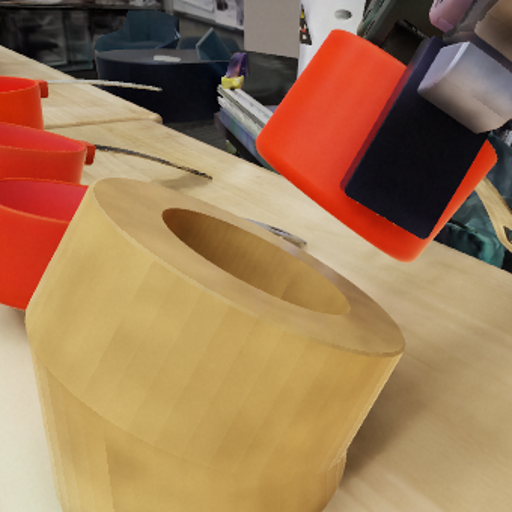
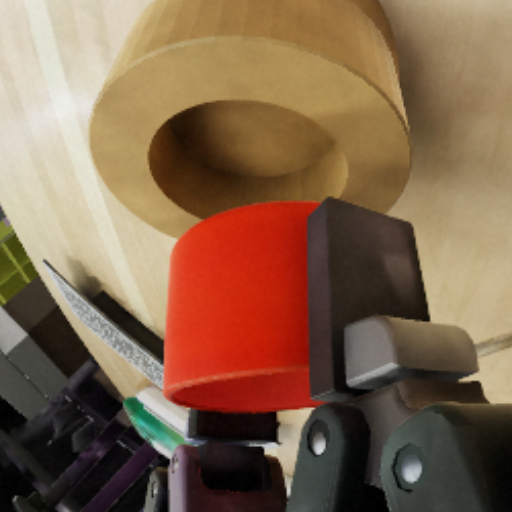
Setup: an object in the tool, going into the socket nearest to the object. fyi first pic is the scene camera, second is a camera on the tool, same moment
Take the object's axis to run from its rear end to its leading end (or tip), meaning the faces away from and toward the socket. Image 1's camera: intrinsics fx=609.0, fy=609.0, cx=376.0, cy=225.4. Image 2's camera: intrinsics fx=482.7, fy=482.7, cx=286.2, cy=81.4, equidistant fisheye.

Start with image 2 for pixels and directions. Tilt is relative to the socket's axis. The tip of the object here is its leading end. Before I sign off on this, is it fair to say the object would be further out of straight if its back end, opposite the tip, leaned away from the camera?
Yes
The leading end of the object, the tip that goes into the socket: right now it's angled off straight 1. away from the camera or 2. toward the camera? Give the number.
2
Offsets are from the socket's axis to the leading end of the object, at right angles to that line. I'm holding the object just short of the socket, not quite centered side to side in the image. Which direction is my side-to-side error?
Rightward.
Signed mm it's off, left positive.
-9 mm
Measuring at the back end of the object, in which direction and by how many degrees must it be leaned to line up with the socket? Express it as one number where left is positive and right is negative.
+8.0°
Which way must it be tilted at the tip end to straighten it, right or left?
right
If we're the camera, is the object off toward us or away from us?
away from us
